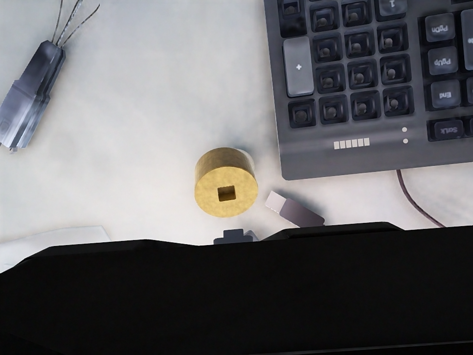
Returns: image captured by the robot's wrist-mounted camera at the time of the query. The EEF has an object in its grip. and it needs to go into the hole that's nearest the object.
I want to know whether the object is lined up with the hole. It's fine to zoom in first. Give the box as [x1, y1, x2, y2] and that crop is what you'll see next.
[180, 150, 290, 260]
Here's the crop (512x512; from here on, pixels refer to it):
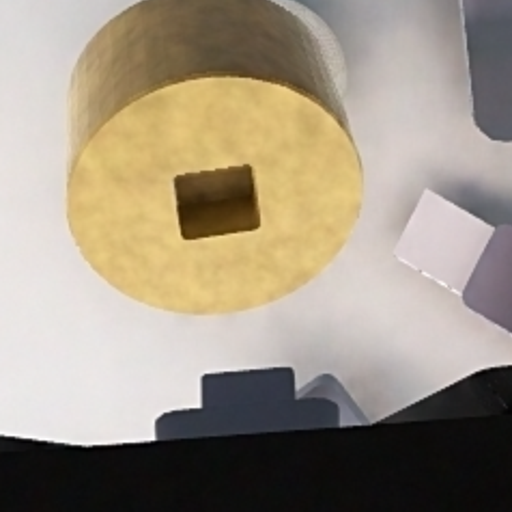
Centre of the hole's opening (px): (217, 203)
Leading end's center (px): (250, 397)
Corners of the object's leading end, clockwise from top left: (199, 374), (293, 365), (299, 420), (209, 428)
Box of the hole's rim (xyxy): [170, 163, 261, 241]
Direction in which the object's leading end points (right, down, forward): [-0.05, -0.68, 0.73]
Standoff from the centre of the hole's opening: 35 mm
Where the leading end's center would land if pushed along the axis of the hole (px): (215, 179)
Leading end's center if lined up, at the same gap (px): (252, 424)
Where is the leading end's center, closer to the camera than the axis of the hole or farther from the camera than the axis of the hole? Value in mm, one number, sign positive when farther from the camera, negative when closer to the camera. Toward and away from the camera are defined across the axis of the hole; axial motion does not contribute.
-3
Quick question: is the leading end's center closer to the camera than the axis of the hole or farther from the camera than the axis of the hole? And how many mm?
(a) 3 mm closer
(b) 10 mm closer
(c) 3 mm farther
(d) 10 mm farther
a
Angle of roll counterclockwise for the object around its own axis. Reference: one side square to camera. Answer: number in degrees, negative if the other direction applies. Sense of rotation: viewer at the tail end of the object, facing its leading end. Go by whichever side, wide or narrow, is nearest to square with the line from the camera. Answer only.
3
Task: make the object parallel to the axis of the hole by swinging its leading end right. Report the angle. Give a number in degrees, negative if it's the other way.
-5
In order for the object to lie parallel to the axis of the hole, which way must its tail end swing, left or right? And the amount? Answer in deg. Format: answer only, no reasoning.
Right, 5 degrees
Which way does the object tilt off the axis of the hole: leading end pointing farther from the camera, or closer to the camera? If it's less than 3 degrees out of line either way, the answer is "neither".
Closer
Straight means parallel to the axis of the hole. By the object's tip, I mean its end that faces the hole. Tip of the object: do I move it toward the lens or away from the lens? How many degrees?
Away from the lens, 9°
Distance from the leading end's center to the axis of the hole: 3 mm
